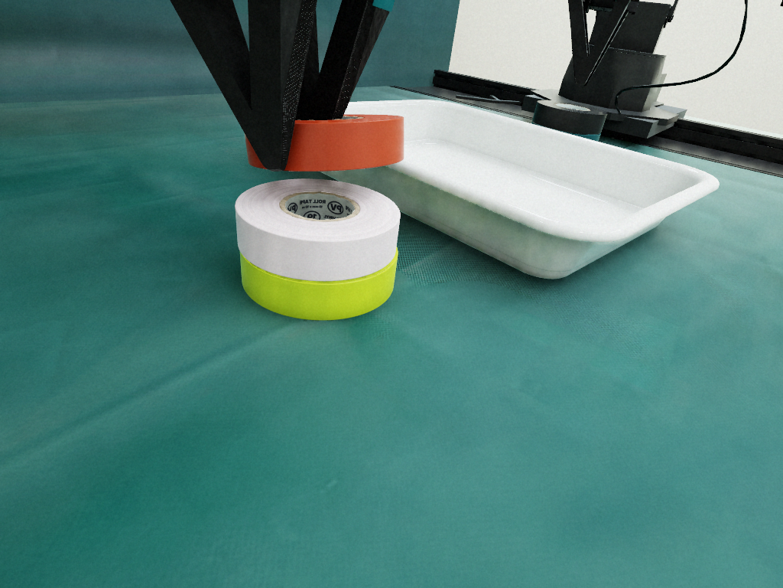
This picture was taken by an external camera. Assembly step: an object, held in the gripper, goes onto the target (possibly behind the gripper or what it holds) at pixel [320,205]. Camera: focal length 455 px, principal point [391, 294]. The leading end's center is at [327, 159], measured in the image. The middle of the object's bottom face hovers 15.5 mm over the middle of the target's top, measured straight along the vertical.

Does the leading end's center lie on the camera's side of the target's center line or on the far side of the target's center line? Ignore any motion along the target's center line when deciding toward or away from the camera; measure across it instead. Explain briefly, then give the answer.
Leading end at [327, 159], target at [320, 205]
Gap along the axis ≈ 15.5 mm
Pushed straight on, it lands at [326, 189]
Its miss has a component of 15.5 px away from the camera
Scale that way ≈ 0.73 px/mm
Offset = 15.5 / 0.73 = 21.2 mm
Answer: far side
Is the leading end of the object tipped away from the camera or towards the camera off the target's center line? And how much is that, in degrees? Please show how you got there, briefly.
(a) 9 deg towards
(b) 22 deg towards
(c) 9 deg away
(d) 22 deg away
Leading end at [327, 159]
10 mm back along its center line: [326, 137]
If it were straight, that would be at [328, 138]
The difference has a component of 0.8 px away from the camera
At about 0.51 px/mm, that's 0.8 / 0.51 = 1.6 mm
Its tail end leans asin(1.6 / 10) = 9° that way, so its leading end points towards the camera
Answer: a
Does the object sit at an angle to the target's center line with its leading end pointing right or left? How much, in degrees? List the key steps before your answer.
Leading end at [327, 159]
10 mm back along its center line: [326, 137]
If it were straight, that would be at [328, 138]
The difference has a component of 2.3 px left
At about 2.11 px/mm, that's 2.3 / 2.11 = 1.1 mm
Its tail end leans asin(1.1 / 10) = 6° that way, so its leading end points right
Answer: right, 6 deg
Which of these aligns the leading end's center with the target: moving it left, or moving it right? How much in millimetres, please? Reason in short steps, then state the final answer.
Leading end at [327, 159], target at [320, 205]
Gap along the axis ≈ 15.5 mm
Pushed straight on, it lands at [326, 189]
Its miss has a component of 5.8 px right
Scale that way ≈ 2.07 px/mm
Offset = 5.8 / 2.07 = 2.8 mm
Answer: left, 2.8 mm
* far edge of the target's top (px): [321, 178]
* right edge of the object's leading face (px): [403, 157]
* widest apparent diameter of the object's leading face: 156 px
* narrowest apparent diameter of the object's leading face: 21 px
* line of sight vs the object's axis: 83 deg
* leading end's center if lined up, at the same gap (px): [321, 172]
